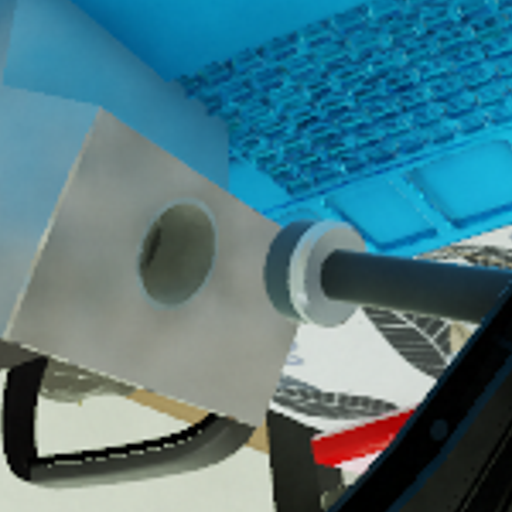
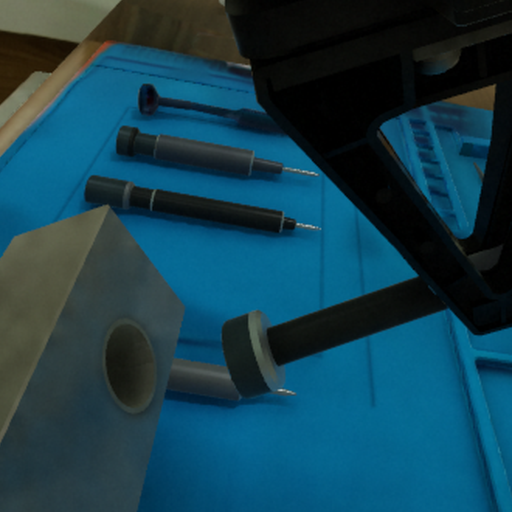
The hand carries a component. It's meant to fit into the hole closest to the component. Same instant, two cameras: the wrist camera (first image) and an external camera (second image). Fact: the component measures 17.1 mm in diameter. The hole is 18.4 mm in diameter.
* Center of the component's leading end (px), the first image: [299, 269]
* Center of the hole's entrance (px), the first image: [178, 254]
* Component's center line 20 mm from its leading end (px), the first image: [390, 282]
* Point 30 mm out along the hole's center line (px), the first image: [308, 297]
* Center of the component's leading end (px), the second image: [234, 360]
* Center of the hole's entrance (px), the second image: [131, 364]
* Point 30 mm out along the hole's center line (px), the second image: [251, 332]
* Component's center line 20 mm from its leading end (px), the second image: [321, 330]
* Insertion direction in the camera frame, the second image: [-0.92, 0.31, 0.23]
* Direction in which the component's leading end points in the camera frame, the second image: [-0.94, 0.34, 0.04]
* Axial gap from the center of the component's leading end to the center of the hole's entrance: 0.0242 m
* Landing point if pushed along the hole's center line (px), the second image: [138, 385]
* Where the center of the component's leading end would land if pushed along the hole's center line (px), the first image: [196, 237]
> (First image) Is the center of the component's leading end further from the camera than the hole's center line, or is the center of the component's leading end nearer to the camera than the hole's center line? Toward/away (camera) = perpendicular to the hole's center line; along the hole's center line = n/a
Further
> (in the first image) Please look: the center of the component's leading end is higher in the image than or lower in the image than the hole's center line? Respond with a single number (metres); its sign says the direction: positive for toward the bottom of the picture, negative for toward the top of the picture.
-0.0039
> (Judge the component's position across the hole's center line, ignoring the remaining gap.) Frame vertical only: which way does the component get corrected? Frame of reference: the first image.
Toward the bottom
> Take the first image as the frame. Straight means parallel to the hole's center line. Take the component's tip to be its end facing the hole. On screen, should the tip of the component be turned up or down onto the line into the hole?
up
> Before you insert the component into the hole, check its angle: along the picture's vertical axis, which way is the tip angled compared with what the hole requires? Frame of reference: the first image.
Down
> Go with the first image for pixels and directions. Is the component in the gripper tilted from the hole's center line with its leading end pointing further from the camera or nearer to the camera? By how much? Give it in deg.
9° further
